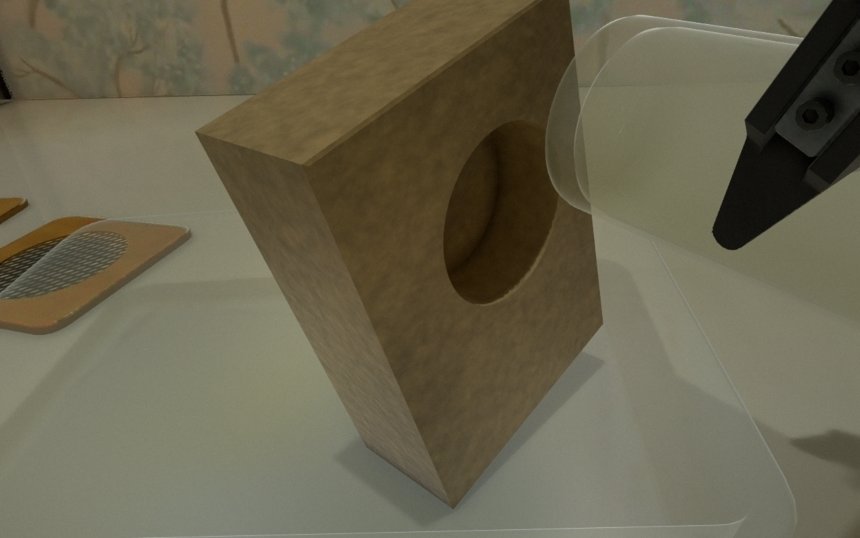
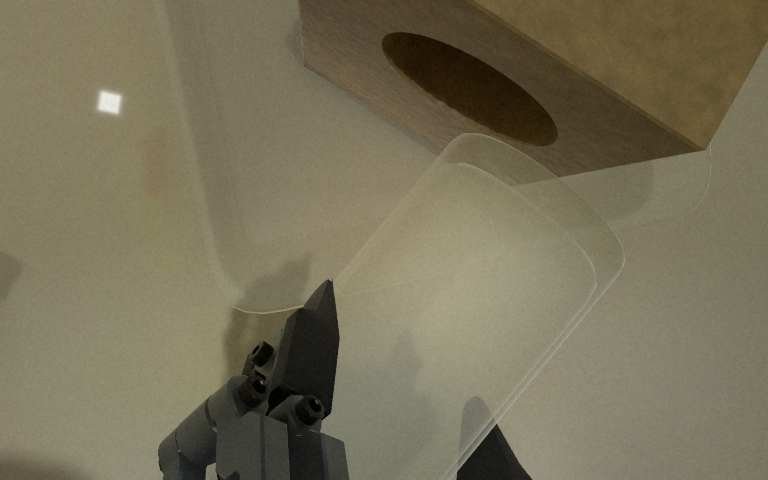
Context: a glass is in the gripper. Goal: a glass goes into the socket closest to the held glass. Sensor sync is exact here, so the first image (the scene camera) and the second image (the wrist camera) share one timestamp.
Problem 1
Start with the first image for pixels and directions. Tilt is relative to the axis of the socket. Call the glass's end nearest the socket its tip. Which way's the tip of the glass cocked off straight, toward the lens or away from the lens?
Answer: Away
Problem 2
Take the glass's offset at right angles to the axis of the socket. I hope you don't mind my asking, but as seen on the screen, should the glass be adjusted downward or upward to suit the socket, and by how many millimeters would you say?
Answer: Downward, 39.7 mm
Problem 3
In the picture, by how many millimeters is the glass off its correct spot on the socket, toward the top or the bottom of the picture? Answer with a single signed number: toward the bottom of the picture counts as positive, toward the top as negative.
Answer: -39.7 mm
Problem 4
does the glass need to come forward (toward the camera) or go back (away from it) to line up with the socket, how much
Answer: forward, 9.5 mm
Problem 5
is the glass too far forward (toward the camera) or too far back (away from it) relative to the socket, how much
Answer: too far back, 9.5 mm
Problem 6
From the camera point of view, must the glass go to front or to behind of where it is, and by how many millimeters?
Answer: To front, 9.5 mm
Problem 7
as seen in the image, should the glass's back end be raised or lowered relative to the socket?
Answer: it should be raised.
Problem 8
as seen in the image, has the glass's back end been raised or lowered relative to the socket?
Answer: it's been lowered.
